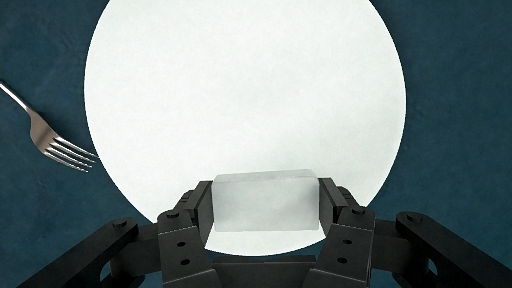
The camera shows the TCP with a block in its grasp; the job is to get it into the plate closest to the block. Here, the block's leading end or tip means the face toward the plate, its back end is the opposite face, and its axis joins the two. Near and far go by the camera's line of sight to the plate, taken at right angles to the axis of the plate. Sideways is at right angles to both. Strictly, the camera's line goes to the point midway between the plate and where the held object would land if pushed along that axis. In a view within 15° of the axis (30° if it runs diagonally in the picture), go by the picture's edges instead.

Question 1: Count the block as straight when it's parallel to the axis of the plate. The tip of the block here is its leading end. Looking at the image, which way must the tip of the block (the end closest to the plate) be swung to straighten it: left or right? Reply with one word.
right

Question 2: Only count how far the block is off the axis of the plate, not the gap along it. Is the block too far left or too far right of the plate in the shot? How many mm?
Right, 35.2 mm

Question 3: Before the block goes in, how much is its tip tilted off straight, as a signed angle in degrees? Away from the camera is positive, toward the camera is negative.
+8°

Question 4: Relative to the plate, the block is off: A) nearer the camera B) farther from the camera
B
